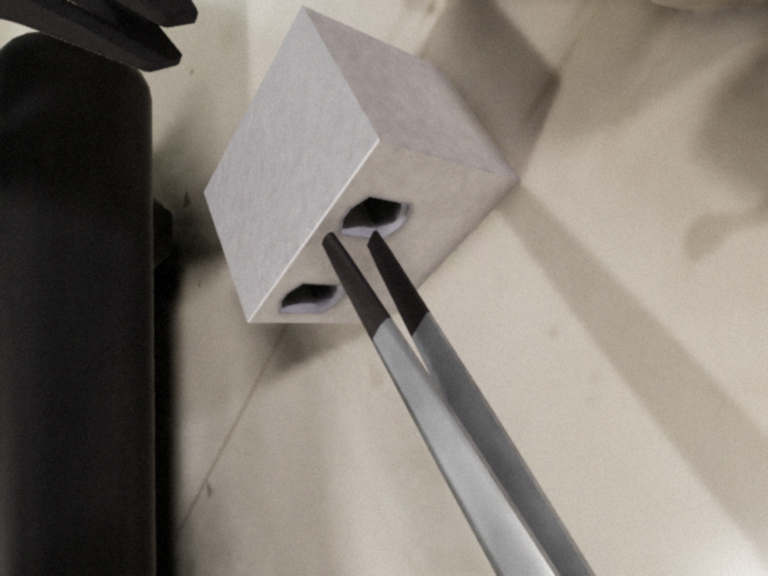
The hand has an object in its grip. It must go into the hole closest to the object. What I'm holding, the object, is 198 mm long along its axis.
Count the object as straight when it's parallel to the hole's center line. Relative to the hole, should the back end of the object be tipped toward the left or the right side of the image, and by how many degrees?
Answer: Toward the left side, 3 degrees
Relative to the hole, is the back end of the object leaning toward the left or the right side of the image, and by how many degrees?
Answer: Toward the right side, 3 degrees
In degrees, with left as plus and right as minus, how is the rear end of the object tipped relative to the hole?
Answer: -3°
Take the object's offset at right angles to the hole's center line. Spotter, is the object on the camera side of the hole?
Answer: Yes
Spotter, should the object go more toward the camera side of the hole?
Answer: No
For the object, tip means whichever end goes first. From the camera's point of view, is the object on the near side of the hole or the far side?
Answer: The near side.
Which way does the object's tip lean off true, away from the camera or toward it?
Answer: Away
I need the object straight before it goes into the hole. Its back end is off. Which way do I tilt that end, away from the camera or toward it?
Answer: Away from the camera.
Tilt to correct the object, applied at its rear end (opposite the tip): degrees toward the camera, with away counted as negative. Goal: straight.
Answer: -4°
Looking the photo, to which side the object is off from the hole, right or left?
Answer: Left
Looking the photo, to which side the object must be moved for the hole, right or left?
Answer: Right
